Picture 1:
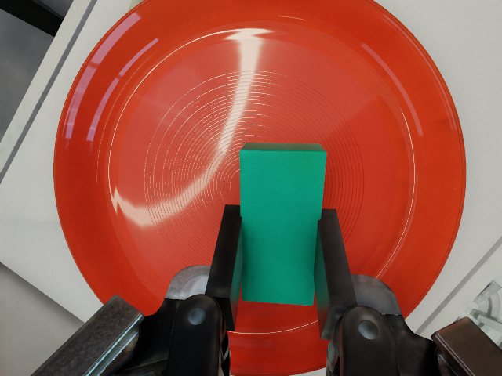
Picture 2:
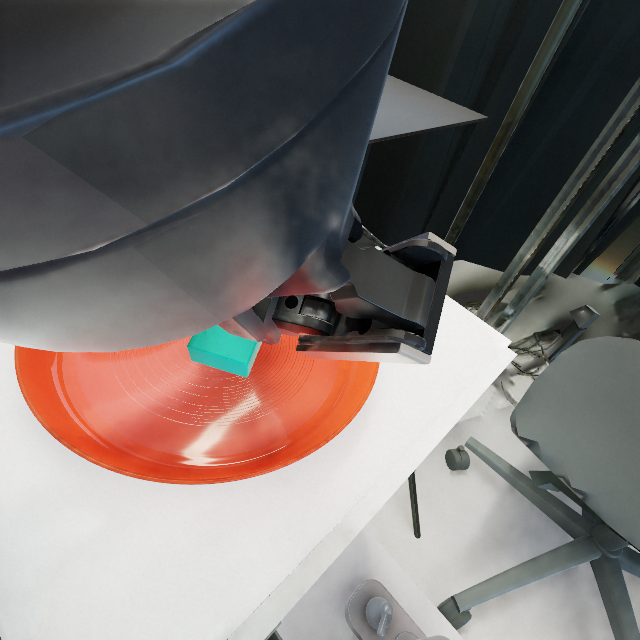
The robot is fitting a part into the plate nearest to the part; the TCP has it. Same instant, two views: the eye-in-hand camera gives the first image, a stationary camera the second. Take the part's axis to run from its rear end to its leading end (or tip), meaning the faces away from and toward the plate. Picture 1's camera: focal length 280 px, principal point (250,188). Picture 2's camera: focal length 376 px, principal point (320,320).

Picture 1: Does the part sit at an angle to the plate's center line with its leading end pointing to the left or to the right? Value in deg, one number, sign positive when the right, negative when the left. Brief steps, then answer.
Leading end at (279,217)
10 mm back along its center line: (279,229)
If it were straight, that would be at (279,223)
The difference has a component of 0.2 px to the left
At about 2.73 px/mm, that's 0.2 / 2.73 = 0.1 mm
Its rear end leans asin(0.1 / 10) = 1° that way, so its leading end points to the right
So: 1
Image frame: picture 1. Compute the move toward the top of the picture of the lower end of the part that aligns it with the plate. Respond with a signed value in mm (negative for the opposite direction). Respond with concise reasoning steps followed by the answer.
Leading end at (279,217), plate at (244,191)
Gap along the axis ≈ 12.7 mm
Pushed straight in, it lands at (279,211)
Its miss has a component of 19.7 px toward the bottom of the picture
Scale that way ≈ 2.2 px/mm
Offset = 19.7 / 2.2 = 9.0 mm
So: 9.0
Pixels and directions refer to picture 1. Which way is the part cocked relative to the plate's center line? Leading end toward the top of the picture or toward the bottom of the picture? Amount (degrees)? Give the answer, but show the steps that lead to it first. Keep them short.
Leading end at (279,217)
10 mm back along its center line: (279,229)
If it were straight, that would be at (279,223)
The difference has a component of 5.8 px toward the bottom of the picture
At about 2.65 px/mm, that's 5.8 / 2.65 = 2.2 mm
Its rear end leans asin(2.2 / 10) = 13° that way, so its leading end points toward the top of the picture
So: up, 13°
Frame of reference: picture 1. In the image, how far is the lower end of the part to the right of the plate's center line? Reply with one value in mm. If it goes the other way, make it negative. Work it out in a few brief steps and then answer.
Leading end at (279,217), plate at (244,191)
Gap along the axis ≈ 12.7 mm
Pushed straight in, it lands at (279,211)
Its miss has a component of 35.0 px to the right
Scale that way ≈ 2.23 px/mm
Offset = 35.0 / 2.23 = 15.7 mm
So: 15.7
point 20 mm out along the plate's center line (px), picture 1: (238,197)
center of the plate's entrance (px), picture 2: (219,315)
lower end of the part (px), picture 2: (242,318)
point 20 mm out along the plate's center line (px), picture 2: (220,288)
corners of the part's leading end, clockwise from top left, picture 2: (238,267), (286,282), (247,378), (190,361)
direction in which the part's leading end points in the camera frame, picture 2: [-0.15, 0.53, 0.83]
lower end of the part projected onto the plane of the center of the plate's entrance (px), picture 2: (241,334)
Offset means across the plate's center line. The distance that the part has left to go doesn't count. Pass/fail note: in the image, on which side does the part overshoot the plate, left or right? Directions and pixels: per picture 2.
Right
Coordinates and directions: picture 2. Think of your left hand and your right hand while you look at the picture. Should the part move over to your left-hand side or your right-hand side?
It should move over to the left-hand side.
